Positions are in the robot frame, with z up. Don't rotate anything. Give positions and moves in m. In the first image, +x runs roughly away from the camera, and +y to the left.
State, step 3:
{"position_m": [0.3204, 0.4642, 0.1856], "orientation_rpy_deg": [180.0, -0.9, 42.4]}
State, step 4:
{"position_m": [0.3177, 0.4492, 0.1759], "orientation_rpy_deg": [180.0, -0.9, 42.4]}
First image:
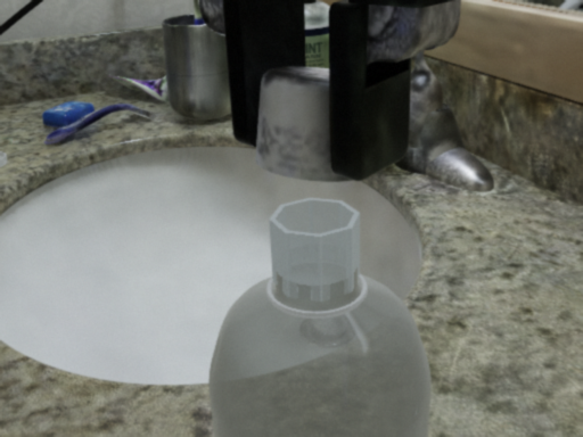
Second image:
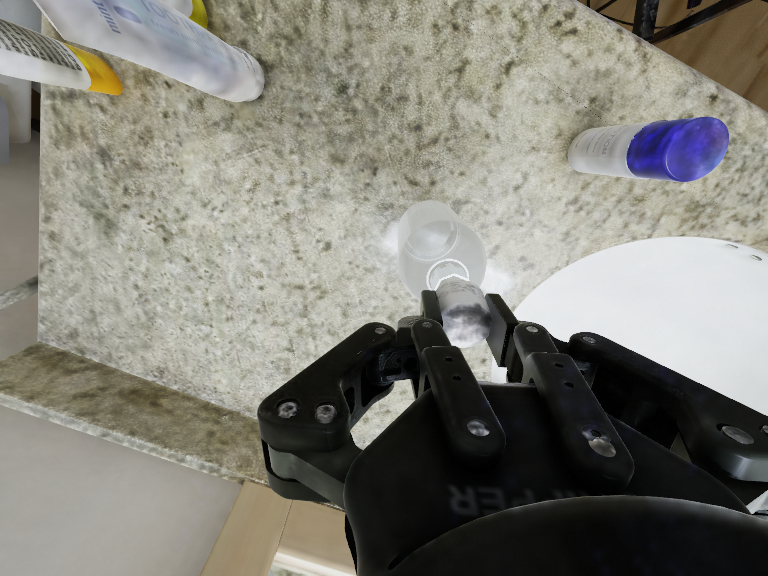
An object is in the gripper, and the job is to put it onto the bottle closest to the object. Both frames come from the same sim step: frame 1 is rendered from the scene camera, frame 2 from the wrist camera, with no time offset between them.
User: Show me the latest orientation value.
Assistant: [180.0, -0.9, 42.4]

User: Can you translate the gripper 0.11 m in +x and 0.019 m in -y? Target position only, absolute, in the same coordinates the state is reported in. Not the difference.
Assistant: [0.4277, 0.4302, 0.1759]

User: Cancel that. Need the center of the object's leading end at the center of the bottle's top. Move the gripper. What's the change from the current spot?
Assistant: [-0.0003, 0.0000, -0.0139]
